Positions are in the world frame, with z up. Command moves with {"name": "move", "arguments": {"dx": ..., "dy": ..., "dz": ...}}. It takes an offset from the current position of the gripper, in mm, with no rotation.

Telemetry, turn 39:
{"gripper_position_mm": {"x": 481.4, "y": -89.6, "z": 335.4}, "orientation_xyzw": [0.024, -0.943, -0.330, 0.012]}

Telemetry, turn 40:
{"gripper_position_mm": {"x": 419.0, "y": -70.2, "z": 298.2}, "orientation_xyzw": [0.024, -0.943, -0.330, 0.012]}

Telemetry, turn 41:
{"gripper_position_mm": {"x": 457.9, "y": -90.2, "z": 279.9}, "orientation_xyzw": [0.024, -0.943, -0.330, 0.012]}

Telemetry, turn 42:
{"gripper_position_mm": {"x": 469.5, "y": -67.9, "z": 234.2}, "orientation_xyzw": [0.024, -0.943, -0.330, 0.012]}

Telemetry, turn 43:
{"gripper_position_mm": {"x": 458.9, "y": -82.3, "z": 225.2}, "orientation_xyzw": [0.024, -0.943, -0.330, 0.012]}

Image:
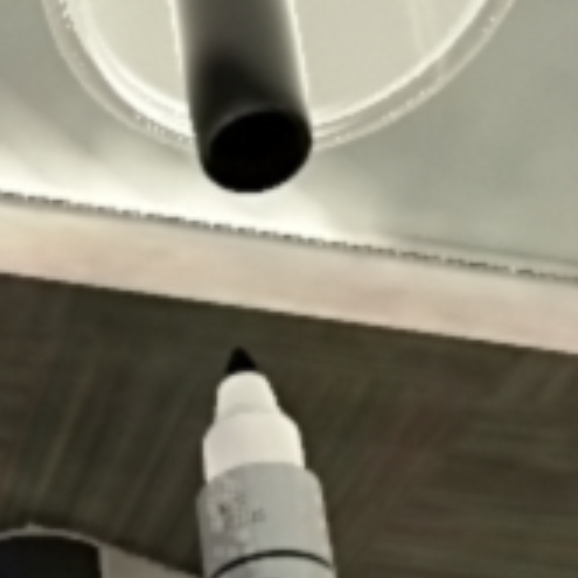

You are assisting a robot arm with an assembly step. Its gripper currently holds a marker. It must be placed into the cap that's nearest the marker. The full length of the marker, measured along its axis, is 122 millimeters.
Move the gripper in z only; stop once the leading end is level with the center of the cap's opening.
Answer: {"name": "move", "arguments": {"dx": 0.0, "dy": 0.0, "dz": -30.1}}
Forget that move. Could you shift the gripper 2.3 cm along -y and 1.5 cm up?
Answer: {"name": "move", "arguments": {"dx": 0.0, "dy": -23.0, "dz": 15.0}}
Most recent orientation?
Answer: [0.024, -0.943, -0.330, 0.012]
